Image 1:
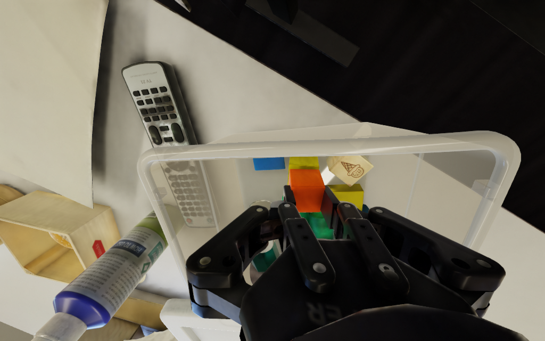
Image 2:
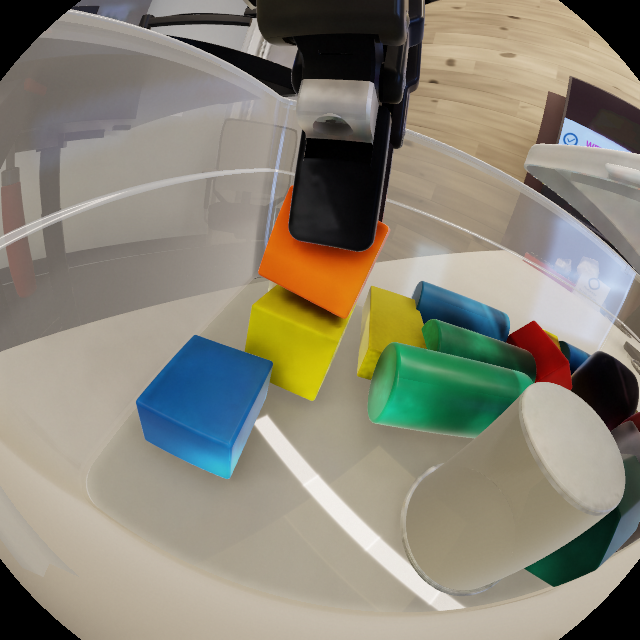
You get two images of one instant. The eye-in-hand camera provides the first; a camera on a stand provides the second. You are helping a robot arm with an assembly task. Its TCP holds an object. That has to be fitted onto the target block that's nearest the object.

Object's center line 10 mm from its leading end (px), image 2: (325, 260)
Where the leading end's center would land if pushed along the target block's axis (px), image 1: (302, 178)
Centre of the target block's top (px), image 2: (310, 300)
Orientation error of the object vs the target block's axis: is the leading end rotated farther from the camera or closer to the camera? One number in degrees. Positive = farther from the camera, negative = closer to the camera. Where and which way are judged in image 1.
-8
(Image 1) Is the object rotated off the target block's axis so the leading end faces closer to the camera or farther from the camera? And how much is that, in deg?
Closer, 8°
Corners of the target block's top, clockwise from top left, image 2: (250, 303), (289, 273), (358, 298), (339, 339)
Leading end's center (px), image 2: (313, 286)
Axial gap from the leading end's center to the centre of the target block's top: 5.5 mm
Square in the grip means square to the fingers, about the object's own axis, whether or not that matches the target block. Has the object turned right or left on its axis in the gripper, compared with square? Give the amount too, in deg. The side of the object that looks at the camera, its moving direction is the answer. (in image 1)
0°
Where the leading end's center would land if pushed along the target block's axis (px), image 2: (309, 300)
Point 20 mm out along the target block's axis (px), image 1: (302, 188)
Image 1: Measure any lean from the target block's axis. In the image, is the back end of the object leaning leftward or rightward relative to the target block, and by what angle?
Rightward, 9°
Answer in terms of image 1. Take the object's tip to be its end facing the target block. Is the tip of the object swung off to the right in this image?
No.
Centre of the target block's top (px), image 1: (302, 178)
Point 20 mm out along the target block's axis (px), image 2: (323, 247)
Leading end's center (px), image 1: (302, 181)
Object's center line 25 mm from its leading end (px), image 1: (307, 198)
